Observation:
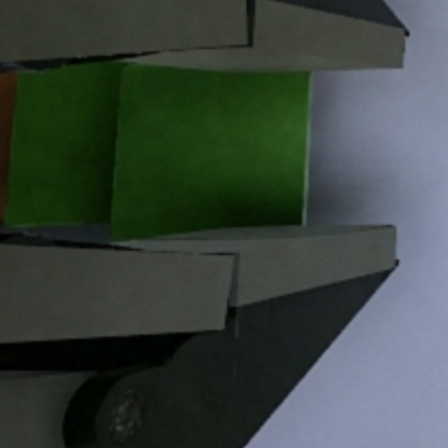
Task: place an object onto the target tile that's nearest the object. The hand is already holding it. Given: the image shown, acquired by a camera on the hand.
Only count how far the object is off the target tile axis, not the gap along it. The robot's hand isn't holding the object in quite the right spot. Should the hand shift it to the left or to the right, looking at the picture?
It should shift it to the left.
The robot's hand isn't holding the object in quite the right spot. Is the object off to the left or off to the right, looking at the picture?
It's off to the right.
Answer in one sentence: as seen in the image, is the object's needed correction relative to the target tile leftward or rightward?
Its needed correction is leftward.
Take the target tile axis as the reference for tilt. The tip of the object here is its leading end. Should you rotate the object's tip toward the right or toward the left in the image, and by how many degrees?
Toward the left, 14°
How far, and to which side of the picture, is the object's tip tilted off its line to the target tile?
14° to the right
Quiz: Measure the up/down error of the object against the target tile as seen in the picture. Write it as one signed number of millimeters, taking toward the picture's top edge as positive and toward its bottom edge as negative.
-1.7 mm
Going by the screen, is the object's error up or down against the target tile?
The error is down on the screen.
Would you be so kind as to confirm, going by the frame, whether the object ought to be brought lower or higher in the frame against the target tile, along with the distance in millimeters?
Higher, 1.7 mm
